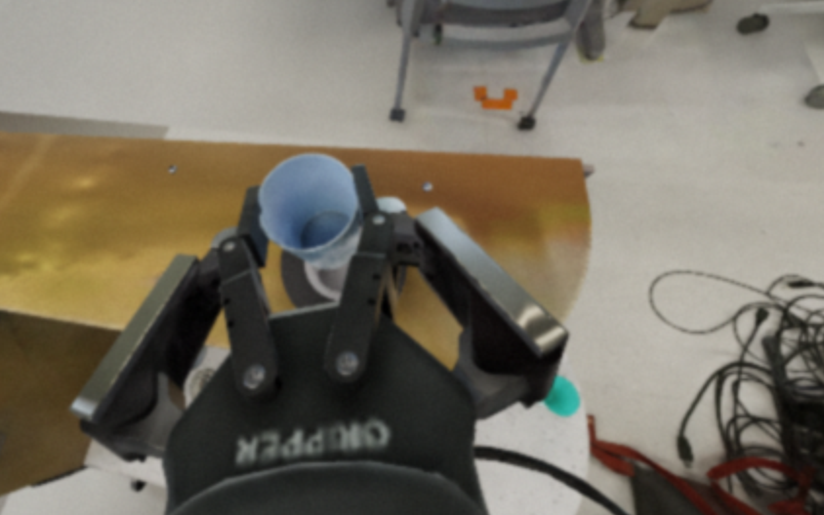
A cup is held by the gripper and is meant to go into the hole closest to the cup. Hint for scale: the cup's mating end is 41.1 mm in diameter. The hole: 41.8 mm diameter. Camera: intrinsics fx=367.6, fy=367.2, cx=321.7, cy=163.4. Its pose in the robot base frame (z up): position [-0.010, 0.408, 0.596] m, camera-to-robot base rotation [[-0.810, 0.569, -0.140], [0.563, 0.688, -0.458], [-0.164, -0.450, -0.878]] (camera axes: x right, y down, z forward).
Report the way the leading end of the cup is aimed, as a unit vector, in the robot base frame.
[-0.01, 0.02, -1.00]
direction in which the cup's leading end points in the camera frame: [0.18, 0.46, 0.87]
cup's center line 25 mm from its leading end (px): [322, 226]
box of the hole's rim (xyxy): [311, 229, 372, 292]
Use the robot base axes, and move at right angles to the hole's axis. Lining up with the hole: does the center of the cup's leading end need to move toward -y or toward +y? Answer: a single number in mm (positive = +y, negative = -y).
8.1
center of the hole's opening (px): [341, 259]
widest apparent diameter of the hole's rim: 63 px
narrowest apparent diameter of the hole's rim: 61 px
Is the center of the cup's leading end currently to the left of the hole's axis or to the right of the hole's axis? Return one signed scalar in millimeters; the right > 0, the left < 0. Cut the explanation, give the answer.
-4.4
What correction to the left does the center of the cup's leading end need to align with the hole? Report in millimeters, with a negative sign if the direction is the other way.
-4.4
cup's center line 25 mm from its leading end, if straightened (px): [322, 226]
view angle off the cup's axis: 19°
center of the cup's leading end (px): [329, 238]
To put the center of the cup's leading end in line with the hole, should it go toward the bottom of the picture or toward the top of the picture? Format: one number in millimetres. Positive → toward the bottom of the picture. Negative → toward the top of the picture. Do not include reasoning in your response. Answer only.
6.8
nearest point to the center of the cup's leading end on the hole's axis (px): [336, 249]
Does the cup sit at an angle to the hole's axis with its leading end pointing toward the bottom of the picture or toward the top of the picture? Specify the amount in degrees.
1° down
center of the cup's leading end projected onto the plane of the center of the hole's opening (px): [335, 249]
